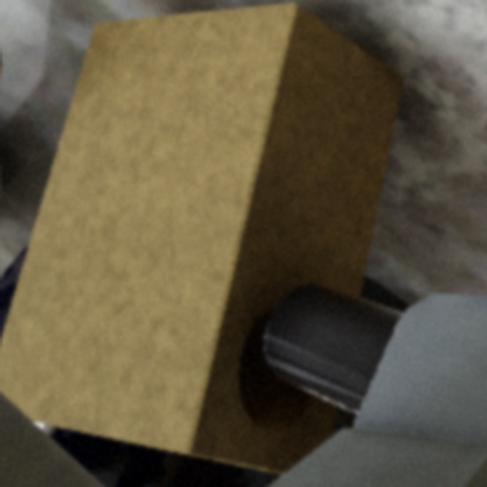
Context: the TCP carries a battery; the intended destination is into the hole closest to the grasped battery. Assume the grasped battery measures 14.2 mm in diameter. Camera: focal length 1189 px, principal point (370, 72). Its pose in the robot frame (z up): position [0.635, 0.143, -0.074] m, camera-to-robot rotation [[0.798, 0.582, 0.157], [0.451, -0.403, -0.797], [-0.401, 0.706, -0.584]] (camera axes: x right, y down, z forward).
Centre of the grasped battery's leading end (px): (300, 331)
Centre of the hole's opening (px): (281, 367)
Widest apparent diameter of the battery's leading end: 103 px
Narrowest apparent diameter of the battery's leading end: 72 px
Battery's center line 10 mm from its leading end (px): (348, 350)
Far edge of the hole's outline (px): (320, 371)
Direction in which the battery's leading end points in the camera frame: [-0.69, -0.10, 0.72]
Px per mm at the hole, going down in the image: 7.4
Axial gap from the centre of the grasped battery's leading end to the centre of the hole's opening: 2 mm
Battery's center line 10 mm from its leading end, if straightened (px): (356, 337)
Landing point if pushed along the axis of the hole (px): (289, 329)

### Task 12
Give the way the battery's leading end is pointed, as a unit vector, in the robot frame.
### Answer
[-0.50, -0.84, -0.21]

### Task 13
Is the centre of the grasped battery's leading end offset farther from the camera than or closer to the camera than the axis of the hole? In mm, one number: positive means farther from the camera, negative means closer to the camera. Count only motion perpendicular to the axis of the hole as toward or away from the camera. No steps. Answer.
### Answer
0

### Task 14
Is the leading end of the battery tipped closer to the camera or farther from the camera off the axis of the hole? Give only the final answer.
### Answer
Farther

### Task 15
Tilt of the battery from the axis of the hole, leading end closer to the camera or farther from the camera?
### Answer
Farther

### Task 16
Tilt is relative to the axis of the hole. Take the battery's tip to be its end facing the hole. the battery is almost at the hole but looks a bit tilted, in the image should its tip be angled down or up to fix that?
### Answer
its tip should be angled down.

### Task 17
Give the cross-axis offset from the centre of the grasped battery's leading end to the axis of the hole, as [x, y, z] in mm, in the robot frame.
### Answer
[1.9, -1.1, 4.8]

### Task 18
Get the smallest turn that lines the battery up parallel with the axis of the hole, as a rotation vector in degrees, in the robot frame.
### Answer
[-11, 6, -1]
